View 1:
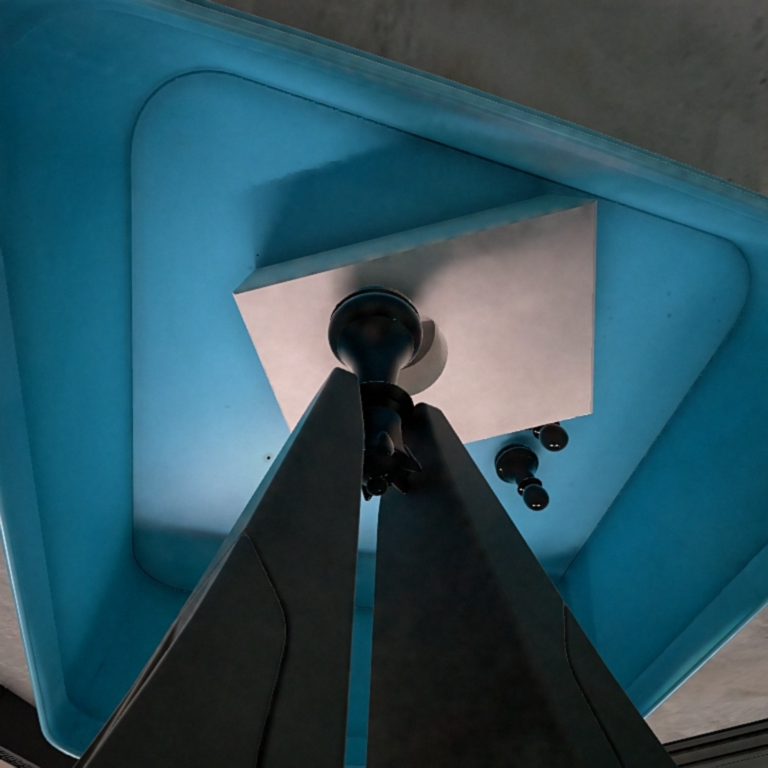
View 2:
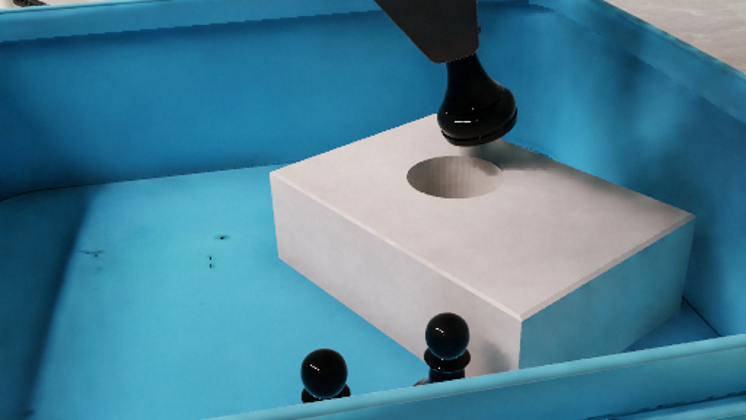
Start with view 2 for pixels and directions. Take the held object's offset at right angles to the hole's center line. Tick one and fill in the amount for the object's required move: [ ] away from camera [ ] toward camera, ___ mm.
Toward camera, 12.0 mm

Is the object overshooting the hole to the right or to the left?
right

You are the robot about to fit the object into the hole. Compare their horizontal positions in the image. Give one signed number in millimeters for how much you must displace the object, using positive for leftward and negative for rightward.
+6.0 mm

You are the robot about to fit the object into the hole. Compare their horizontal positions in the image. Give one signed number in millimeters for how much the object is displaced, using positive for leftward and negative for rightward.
-6.0 mm

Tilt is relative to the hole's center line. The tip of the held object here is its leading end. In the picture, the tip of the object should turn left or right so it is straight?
left

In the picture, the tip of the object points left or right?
right

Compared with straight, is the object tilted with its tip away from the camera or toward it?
It's tilted with its tip away from the camera.
